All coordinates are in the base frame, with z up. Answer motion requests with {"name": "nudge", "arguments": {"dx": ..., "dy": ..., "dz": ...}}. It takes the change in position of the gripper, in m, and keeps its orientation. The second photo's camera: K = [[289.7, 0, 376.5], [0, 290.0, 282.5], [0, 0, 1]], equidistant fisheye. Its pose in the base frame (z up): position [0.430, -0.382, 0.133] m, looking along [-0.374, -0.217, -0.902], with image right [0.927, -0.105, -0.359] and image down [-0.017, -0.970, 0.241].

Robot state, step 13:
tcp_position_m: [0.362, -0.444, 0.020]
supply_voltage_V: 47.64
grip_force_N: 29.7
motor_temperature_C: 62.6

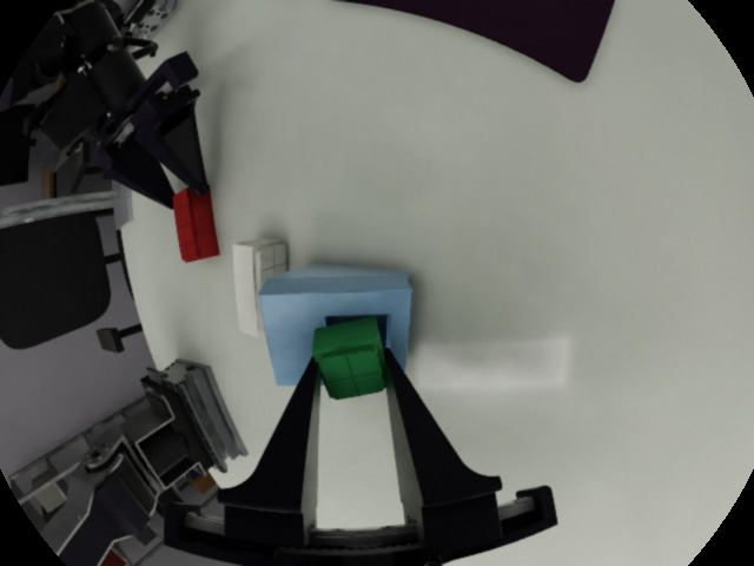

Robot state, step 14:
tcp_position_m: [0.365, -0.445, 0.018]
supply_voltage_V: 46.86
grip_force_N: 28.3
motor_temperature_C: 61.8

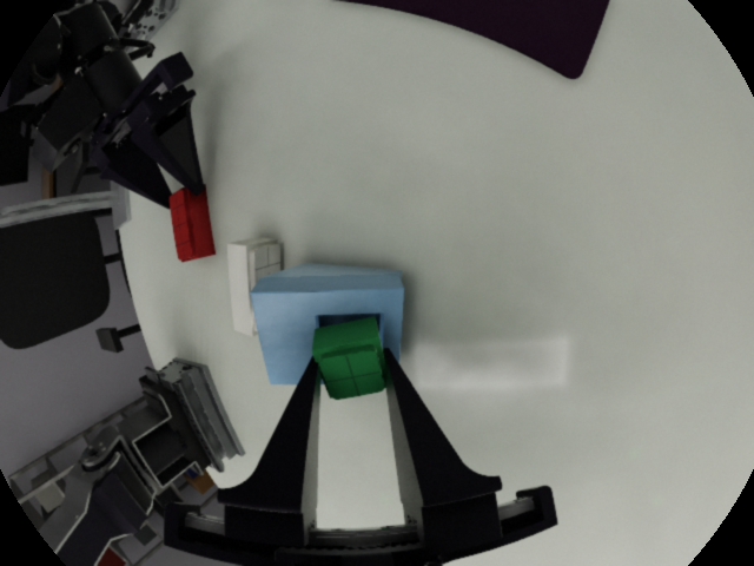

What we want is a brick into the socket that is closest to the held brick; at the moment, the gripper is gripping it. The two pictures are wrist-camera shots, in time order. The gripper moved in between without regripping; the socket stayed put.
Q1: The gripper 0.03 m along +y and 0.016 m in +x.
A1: {"name": "nudge", "arguments": {"dx": 0.016, "dy": 0.030, "dz": 0.000}}

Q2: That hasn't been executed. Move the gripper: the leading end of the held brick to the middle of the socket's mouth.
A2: {"name": "nudge", "arguments": {"dx": -0.001, "dy": 0.002, "dz": -0.001}}
